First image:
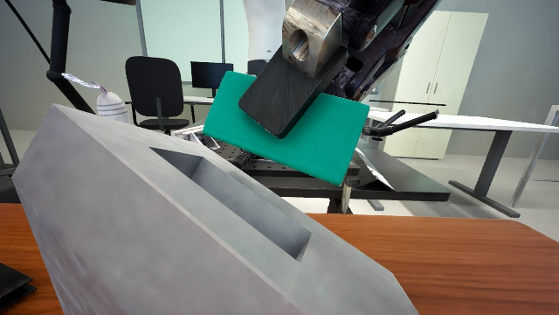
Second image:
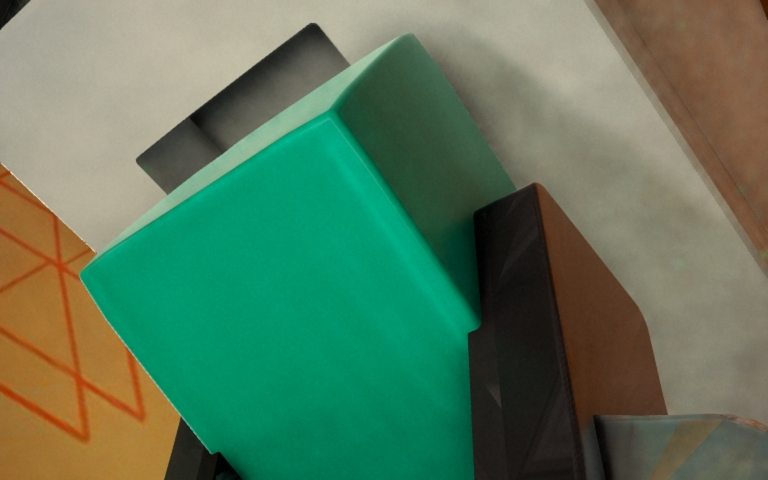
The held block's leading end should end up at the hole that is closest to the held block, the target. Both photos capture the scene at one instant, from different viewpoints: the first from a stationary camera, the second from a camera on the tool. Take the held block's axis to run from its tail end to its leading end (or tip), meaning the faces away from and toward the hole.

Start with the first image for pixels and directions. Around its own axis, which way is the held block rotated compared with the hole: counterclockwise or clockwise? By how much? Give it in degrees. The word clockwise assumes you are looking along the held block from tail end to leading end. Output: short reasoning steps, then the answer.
Across its leading end, its midline runs from x=218, y=139 to x=340, y=186
Matched to the hole, that would run from x=217, y=139 to x=340, y=186
So it's rolled about 2° clockwise
Final answer: 2 degrees clockwise
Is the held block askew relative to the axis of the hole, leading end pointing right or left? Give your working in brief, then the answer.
Leading end at x=273, y=160
10 mm back along its center line: x=281, y=139
If it were straight, that would be at x=285, y=140
The difference has a component of 4.0 px left
At about 2.29 px/mm, that's 4.0 / 2.29 = 1.7 mm
Its tail end leans asin(1.7 / 10) = 10° that way, so its leading end points right
Final answer: Right
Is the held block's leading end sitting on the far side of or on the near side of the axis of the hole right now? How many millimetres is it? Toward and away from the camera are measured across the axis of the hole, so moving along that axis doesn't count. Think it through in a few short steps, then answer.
The first image: leading end at x=273, y=160, hole at x=236, y=193
The second image: leading end at x=454, y=318, hole at x=374, y=271
Let g be the gap along the axis, d the offset away from the first image's camera, and s the offset to the right in the first image
s ≈ 6.0 mm
In the first image it looks 19.7 mm out along the axis: 0.96 g + 0.28 d - 0.01 s = 19.7
In the second image it looks 3.1 mm out along the axis: 0.59 g - 0.75 d + 0.3 s = 3.1
Solving: g = 17.2 mm, d = 11.8 mm
Final answer: 11.8 mm to the far side
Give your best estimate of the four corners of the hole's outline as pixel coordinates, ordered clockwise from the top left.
x=146, y=145, x=202, y=156, x=312, y=233, x=300, y=263
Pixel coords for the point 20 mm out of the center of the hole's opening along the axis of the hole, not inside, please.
x=263, y=148
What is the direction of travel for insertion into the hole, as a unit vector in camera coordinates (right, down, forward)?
[-0.51, 0.86, 0.03]
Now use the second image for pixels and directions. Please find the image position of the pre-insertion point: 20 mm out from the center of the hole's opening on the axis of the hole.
x=351, y=370
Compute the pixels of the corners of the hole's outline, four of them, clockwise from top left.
x=130, y=160, x=313, y=19, x=601, y=373, x=419, y=454
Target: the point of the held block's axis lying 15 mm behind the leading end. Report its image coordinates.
x=428, y=393
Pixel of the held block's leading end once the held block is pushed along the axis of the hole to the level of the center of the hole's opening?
x=462, y=236
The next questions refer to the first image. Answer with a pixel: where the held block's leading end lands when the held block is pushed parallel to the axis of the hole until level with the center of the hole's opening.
x=253, y=194
